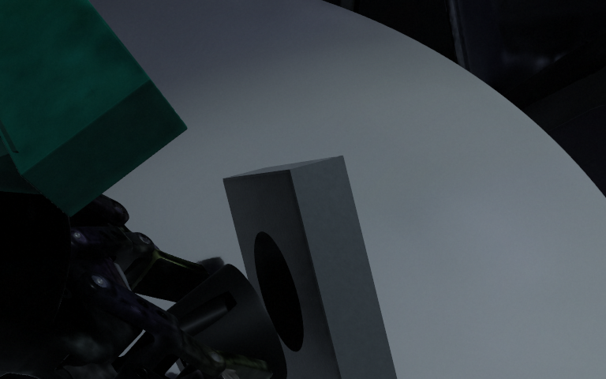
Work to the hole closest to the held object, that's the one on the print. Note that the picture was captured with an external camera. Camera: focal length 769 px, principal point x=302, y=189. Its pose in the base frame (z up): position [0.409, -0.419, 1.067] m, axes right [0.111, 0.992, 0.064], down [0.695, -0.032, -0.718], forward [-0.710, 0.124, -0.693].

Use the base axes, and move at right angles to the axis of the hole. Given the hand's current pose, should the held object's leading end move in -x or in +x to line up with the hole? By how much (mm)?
21.0 mm -x

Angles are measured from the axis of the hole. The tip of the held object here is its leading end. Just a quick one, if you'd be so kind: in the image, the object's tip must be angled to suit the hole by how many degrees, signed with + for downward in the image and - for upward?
+8.2°

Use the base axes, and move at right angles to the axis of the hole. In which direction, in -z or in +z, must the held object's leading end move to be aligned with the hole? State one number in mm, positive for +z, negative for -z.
-11.8

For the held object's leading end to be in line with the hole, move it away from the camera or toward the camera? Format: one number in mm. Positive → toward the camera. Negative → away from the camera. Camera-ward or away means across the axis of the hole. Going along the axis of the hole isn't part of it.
-22.3

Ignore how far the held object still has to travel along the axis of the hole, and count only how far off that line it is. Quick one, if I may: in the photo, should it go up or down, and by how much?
Up, 11.4 mm

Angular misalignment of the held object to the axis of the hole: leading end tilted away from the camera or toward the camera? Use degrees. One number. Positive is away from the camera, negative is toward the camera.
+1.0

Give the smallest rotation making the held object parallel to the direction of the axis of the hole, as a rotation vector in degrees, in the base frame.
[-4, -1, -7]

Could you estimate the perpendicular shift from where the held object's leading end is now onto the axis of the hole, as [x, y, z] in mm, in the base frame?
[-21.0, -6.9, -11.8]

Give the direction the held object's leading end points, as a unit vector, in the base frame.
[-0.43, 0.90, 0.07]

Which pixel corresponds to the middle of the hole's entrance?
x=277, y=291

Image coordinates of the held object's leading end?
x=253, y=323

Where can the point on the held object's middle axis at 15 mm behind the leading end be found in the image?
x=225, y=337

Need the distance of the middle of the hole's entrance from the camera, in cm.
40.4 cm

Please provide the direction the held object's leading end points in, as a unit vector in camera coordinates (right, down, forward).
[0.85, -0.38, 0.37]

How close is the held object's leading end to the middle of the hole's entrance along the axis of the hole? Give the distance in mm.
22.5 mm

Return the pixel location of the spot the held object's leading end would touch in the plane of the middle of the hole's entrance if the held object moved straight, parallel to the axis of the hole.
x=296, y=309

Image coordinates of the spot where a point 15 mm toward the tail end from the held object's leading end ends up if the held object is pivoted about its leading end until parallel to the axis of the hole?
x=224, y=333

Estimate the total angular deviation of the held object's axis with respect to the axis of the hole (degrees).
8.3
